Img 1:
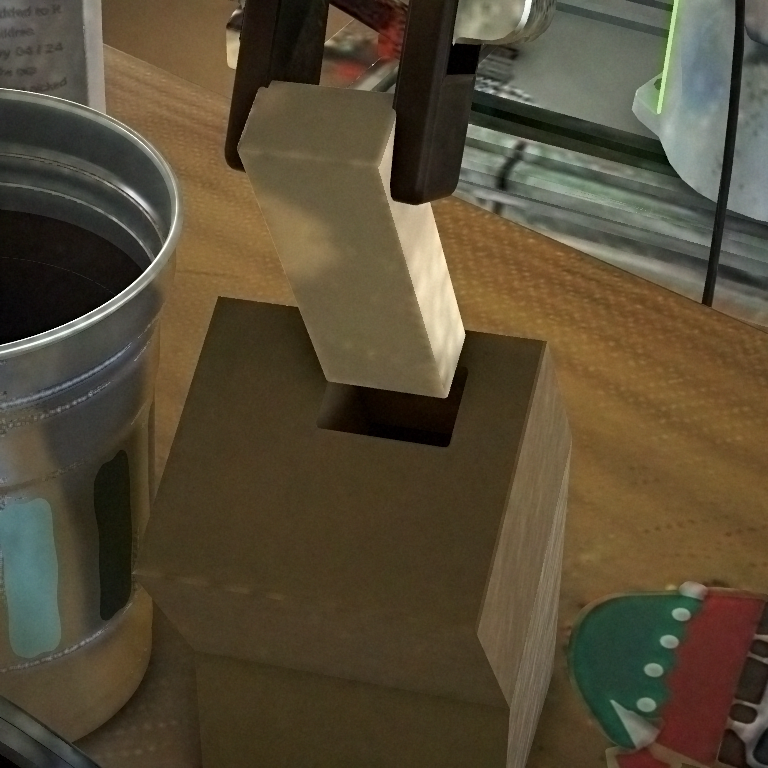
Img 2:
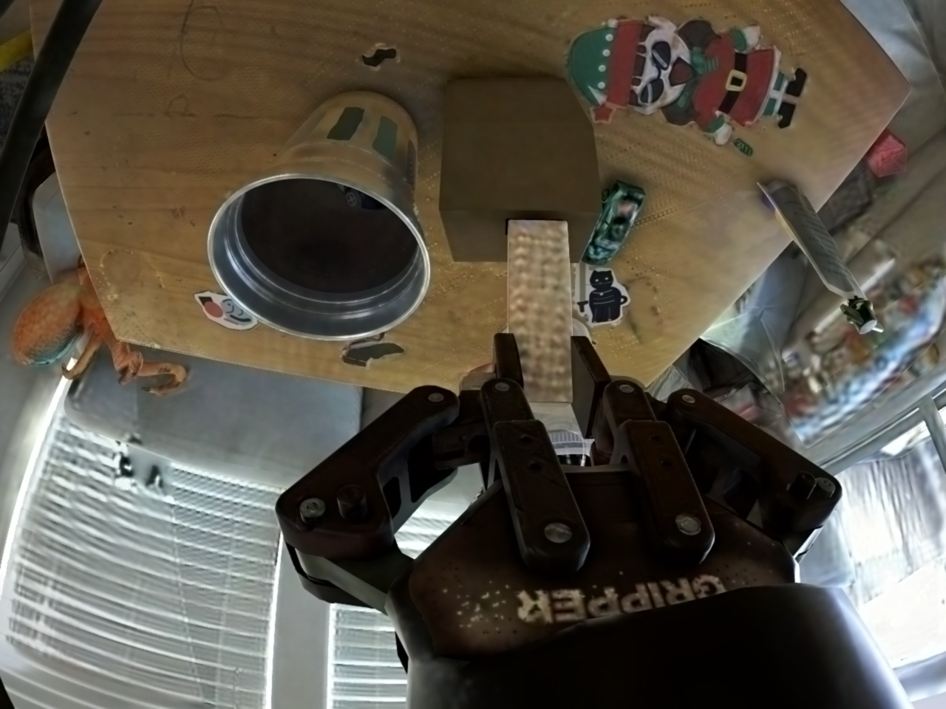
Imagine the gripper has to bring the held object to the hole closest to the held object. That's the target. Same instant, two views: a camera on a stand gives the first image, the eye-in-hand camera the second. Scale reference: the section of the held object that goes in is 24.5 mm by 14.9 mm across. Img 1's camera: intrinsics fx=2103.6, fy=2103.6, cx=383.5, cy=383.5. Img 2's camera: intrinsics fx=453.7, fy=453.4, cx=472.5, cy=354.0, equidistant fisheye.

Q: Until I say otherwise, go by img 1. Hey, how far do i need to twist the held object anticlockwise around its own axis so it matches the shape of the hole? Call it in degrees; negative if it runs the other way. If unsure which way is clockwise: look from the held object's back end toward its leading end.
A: 0.2
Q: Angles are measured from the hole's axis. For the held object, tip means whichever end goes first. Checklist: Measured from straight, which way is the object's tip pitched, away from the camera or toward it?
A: The tip is pitched 3.4° toward the camera.
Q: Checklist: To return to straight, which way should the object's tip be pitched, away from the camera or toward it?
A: The tip should be pitched 3.4° away from the camera.
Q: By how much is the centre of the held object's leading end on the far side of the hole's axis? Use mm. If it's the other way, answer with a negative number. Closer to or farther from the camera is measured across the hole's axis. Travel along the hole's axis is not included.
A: 5.6
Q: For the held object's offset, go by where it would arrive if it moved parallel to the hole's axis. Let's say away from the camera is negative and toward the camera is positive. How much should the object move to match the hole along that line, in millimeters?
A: +5.6 mm
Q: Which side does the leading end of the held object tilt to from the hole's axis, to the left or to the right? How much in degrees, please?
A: 2.1° left
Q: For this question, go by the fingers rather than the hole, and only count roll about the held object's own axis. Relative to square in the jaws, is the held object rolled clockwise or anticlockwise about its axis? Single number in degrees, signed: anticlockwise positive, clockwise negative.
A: 5.3
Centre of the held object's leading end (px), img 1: (396, 358)
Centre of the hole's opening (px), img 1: (392, 397)
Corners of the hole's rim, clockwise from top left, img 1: (337, 348), (469, 367), (449, 448), (314, 427)
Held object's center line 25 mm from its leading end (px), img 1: (373, 288)
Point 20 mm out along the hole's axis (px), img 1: (372, 350)
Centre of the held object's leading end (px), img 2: (536, 228)
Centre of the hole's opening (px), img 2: (535, 227)
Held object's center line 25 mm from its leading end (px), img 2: (538, 281)
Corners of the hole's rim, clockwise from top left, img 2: (505, 218), (568, 219), (563, 236), (505, 235)
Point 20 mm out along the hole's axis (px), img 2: (536, 269)
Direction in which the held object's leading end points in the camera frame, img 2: [0.03, -0.97, 0.23]
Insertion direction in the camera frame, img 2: [0.02, -0.99, 0.17]
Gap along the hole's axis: 3.5 mm
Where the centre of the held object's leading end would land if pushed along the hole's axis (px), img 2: (536, 220)
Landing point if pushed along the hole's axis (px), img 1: (399, 366)
